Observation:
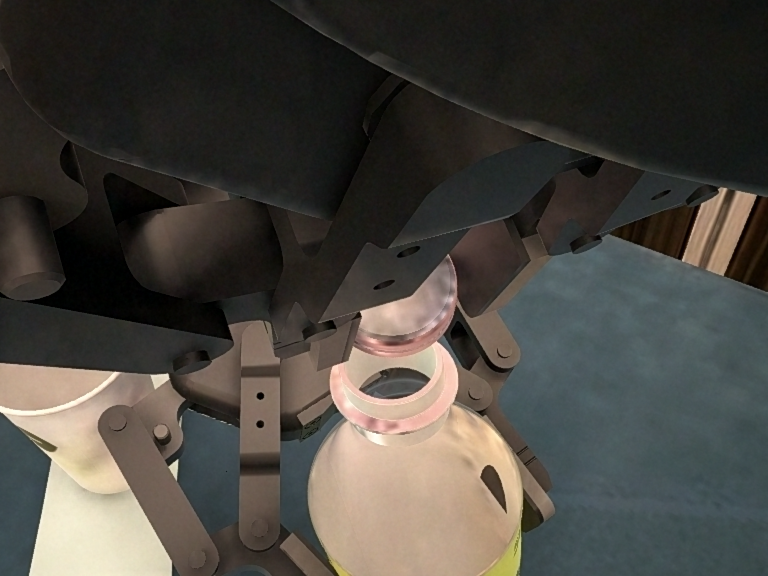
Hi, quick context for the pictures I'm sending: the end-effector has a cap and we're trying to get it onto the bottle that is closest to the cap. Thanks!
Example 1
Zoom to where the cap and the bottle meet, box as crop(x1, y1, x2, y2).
crop(250, 180, 530, 460)
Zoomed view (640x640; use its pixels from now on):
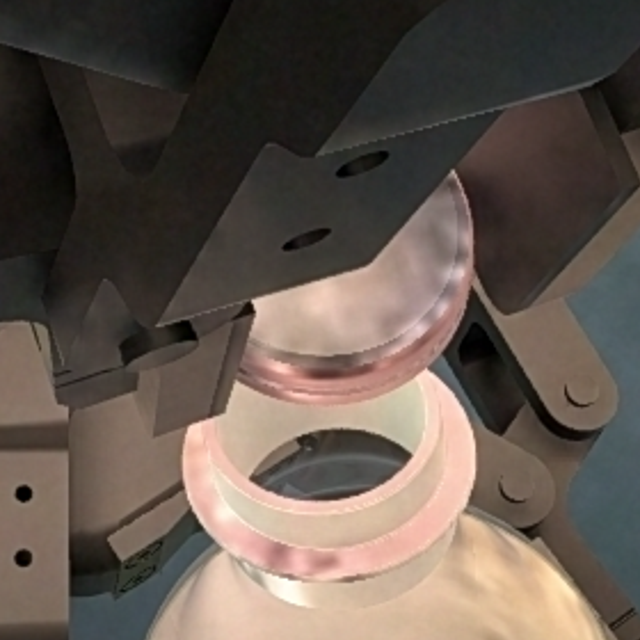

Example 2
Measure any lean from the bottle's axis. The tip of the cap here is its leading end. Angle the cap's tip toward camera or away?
toward

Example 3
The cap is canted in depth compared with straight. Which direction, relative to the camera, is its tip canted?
Away from the camera

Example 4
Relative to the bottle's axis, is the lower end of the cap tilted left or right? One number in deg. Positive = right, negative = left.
-7

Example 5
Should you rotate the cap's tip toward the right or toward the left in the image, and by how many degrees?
Toward the right, 7°

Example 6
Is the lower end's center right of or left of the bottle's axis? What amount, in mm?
0.8 mm right

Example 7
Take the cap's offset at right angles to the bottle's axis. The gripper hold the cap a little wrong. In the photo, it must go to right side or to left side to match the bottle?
Left side

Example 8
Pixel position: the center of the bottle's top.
(320, 412)

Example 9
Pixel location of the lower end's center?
(318, 260)

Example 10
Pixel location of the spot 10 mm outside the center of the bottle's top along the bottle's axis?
(316, 350)

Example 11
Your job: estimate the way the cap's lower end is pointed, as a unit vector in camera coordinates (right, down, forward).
[-0.09, 0.38, 0.92]

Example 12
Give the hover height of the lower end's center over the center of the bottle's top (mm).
23.6

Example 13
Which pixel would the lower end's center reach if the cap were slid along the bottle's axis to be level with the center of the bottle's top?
(328, 414)

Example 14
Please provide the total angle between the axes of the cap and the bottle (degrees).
22
